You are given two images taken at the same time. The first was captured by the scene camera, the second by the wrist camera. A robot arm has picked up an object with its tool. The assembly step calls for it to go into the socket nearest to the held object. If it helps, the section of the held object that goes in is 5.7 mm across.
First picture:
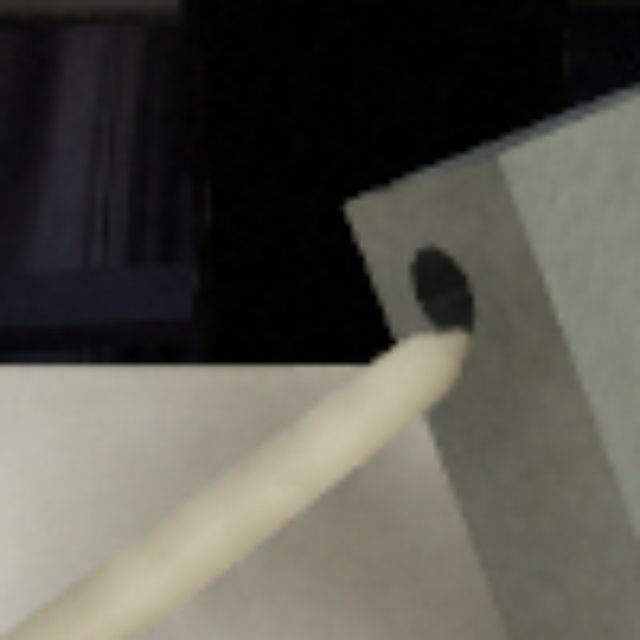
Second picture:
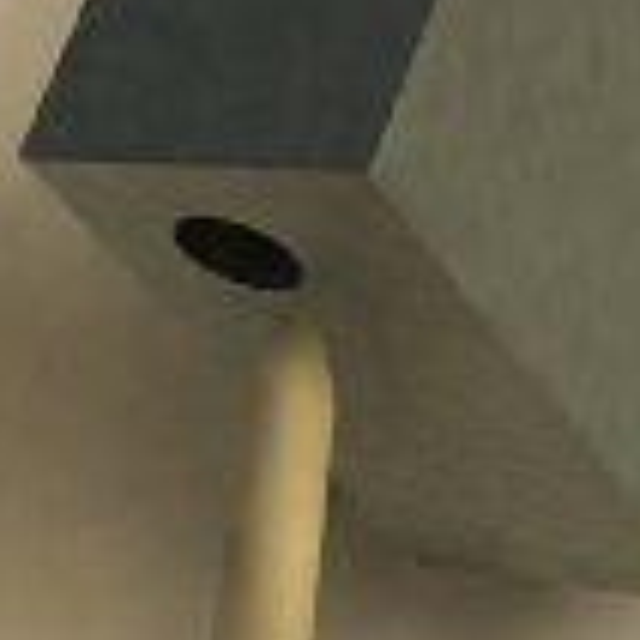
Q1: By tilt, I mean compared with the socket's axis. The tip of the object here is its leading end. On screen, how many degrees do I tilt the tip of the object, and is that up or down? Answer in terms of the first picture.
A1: 9°, down

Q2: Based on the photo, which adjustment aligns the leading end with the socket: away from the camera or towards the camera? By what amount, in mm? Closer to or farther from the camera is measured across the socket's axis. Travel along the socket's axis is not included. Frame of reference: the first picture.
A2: away, 2.3 mm

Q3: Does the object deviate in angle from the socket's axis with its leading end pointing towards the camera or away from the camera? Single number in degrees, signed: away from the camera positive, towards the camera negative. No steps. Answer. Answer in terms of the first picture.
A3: 11

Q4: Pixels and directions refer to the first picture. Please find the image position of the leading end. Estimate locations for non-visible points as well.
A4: x=460, y=339

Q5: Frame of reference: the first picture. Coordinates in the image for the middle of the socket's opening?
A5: x=442, y=292

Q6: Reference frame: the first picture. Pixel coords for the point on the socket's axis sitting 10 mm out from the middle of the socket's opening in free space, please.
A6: x=349, y=335

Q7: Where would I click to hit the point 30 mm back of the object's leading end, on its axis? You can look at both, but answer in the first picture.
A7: x=218, y=525

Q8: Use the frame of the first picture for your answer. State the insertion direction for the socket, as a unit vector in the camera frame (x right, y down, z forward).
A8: [0.80, -0.34, 0.49]

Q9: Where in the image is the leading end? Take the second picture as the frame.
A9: x=298, y=317

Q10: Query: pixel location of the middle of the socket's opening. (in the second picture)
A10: x=238, y=254

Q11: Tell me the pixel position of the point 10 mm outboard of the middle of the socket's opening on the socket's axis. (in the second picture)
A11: x=180, y=399

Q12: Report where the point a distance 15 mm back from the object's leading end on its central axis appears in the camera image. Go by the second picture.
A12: x=271, y=551

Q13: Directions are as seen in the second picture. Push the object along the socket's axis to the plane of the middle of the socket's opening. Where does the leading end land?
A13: x=308, y=290

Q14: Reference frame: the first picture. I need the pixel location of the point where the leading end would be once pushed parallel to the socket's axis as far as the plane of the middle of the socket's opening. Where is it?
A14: x=477, y=331
